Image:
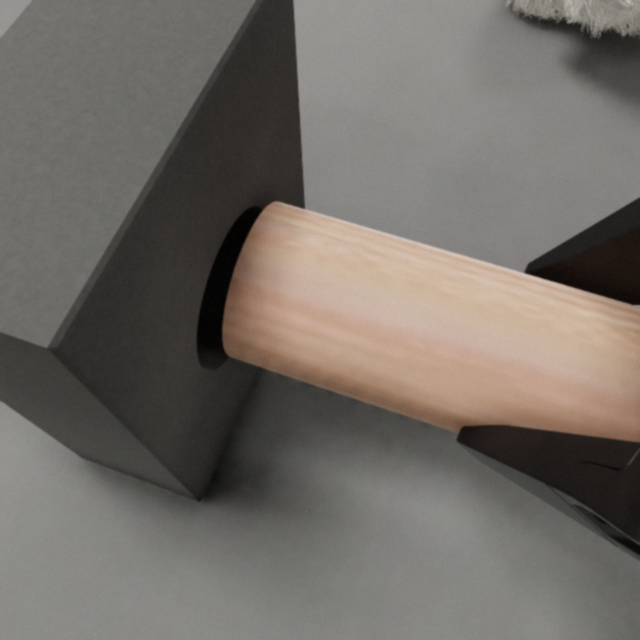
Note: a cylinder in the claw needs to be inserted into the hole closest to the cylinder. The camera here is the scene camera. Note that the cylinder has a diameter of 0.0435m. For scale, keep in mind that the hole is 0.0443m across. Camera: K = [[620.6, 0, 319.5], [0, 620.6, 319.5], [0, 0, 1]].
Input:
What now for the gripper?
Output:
Move the cylinder 4 mm down in the image and 7 mm closer to the camera. Then slide it straight in.
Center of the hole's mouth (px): (235, 289)
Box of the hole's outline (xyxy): [197, 206, 268, 371]
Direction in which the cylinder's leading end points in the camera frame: [-0.94, -0.30, 0.15]
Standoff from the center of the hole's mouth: 2 mm
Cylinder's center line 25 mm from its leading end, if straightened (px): (343, 306)
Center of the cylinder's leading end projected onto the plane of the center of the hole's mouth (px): (247, 277)
